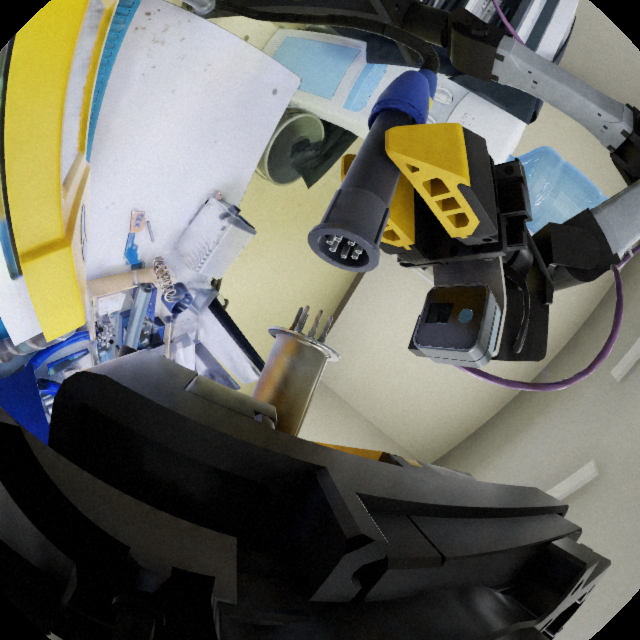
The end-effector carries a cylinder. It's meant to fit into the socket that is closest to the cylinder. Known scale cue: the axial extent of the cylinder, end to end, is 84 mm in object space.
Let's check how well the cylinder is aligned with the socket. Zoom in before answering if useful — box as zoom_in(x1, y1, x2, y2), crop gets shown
zoom_in(190, 160, 430, 400)
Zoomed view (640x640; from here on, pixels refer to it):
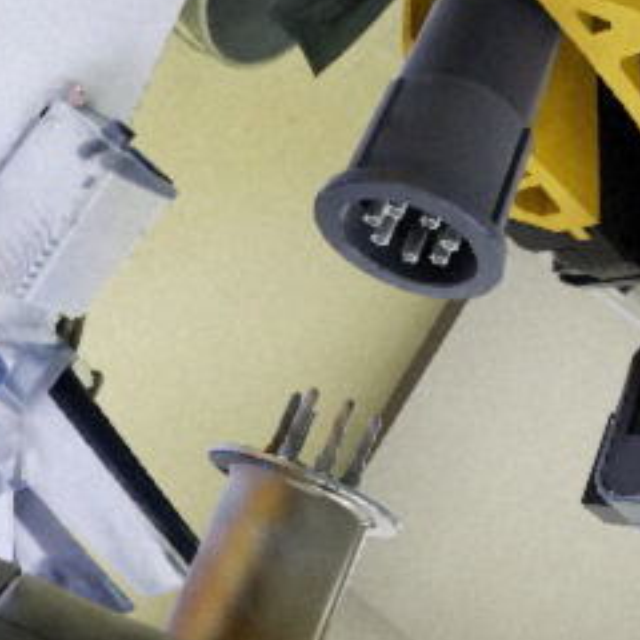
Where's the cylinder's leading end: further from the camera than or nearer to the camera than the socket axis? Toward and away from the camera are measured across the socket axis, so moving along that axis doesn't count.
further
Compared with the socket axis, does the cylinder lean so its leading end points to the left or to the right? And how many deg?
0.2° left
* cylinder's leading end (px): [338, 409]
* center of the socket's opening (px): [406, 245]
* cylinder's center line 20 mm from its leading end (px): [285, 537]
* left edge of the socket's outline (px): [339, 217]
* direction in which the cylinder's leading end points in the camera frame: [0.36, -0.89, 0.28]
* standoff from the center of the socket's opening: 25.2 mm
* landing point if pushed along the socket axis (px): [399, 264]
